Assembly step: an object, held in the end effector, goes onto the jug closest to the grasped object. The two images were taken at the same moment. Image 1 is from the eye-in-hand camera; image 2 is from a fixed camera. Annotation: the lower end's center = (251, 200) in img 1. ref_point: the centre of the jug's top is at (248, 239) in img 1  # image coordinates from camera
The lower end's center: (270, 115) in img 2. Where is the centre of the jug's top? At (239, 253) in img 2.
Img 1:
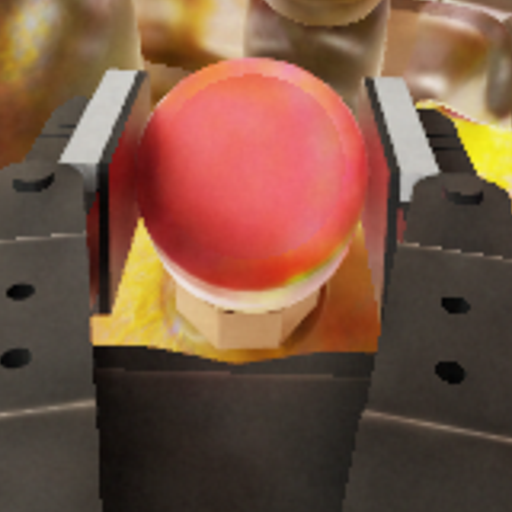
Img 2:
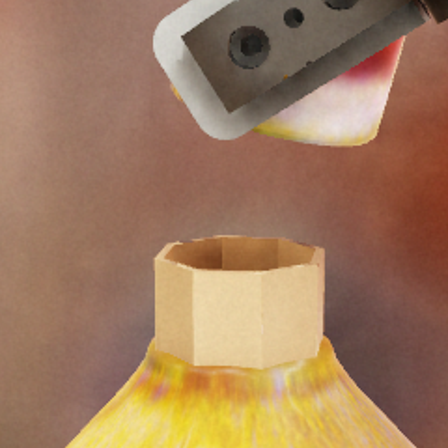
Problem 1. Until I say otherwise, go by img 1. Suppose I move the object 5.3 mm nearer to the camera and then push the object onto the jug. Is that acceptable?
Not yet. That move goes the wrong way. Swing the object's tail end 15° further from the camera, pivoting on its lower end. Shift the object 5.3 mm further from the camera. Then guide it straight on.
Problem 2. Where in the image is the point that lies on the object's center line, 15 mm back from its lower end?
(252, 175)
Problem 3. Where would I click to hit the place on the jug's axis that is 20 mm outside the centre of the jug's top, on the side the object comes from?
(250, 185)
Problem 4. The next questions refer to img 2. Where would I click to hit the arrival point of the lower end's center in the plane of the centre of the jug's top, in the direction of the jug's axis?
(270, 254)
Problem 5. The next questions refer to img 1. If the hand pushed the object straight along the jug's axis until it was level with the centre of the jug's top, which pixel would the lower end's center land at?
(248, 266)
